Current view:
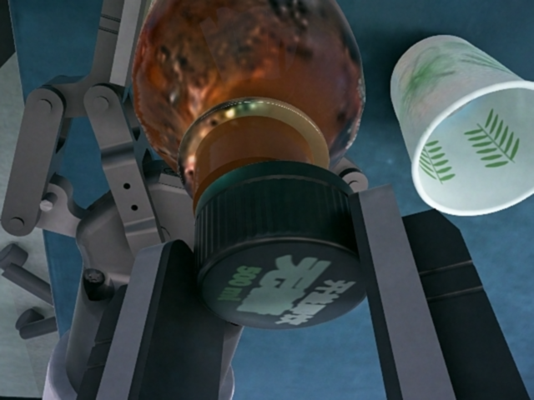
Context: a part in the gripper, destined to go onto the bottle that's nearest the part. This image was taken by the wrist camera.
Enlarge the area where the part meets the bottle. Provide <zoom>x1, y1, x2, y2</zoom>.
<zoom>70, 80, 390, 400</zoom>
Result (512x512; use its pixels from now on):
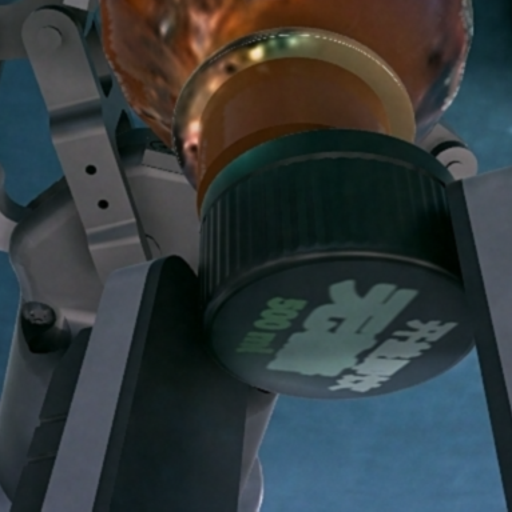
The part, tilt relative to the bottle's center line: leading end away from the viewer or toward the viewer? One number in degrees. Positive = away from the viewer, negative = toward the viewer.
-9
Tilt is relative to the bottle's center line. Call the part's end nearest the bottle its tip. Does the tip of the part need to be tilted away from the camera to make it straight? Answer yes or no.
yes
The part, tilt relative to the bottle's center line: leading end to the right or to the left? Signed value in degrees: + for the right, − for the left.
1
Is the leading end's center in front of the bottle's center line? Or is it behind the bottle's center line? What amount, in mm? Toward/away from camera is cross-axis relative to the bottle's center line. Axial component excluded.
1 mm in front
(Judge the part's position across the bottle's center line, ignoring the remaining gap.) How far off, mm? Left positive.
-4 mm
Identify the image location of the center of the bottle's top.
(300, 209)
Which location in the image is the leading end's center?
(332, 220)
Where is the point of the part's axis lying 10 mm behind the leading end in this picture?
(336, 291)
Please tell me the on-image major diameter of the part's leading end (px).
262
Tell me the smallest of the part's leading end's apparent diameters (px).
166
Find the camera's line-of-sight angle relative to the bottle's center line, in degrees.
40
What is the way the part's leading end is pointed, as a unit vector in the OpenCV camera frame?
[-0.03, -0.75, 0.66]
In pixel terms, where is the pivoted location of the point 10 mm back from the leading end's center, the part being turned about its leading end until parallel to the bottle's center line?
(337, 281)
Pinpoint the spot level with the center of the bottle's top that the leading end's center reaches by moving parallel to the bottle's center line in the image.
(330, 204)
